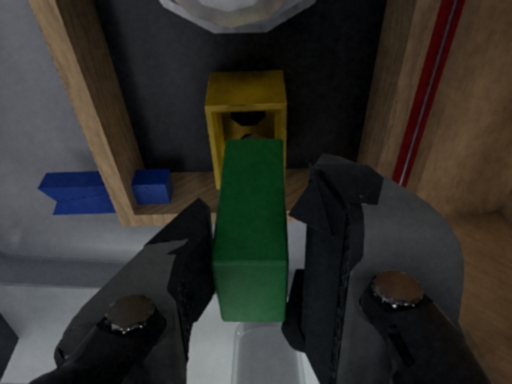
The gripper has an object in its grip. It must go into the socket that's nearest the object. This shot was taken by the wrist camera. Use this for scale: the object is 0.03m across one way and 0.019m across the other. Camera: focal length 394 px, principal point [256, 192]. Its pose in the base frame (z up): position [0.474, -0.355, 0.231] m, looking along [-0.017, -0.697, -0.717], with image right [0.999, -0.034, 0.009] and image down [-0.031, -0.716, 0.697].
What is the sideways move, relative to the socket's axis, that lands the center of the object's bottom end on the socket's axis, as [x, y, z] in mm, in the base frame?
[-2.5, 2.4, 0.0]

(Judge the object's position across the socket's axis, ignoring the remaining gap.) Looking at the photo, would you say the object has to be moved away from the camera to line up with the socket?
No

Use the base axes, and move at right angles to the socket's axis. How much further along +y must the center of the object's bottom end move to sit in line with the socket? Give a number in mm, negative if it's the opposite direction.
2.4

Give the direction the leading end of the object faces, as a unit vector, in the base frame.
[0.03, 0.00, -1.00]

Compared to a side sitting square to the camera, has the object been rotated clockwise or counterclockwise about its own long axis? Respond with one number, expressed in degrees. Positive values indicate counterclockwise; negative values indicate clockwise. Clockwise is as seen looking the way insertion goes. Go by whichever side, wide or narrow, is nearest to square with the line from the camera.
3

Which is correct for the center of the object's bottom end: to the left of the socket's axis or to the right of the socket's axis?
Right

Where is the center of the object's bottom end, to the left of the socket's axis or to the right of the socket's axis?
Right

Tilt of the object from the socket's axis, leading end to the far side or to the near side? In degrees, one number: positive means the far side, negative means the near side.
0

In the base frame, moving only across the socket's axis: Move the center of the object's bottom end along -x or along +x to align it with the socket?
-x

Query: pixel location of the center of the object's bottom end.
[255, 157]

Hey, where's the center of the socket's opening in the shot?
[248, 150]

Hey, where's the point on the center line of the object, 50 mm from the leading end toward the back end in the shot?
[252, 274]

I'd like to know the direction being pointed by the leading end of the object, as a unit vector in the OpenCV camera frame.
[0.02, -0.70, 0.71]

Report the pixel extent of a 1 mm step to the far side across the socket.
2.2

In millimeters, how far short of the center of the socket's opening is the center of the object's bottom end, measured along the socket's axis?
0.9 mm

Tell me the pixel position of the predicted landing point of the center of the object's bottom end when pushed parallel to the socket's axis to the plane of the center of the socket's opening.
[255, 155]

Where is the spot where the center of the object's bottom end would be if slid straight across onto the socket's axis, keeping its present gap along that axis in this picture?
[248, 152]

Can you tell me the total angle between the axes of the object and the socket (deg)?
2°
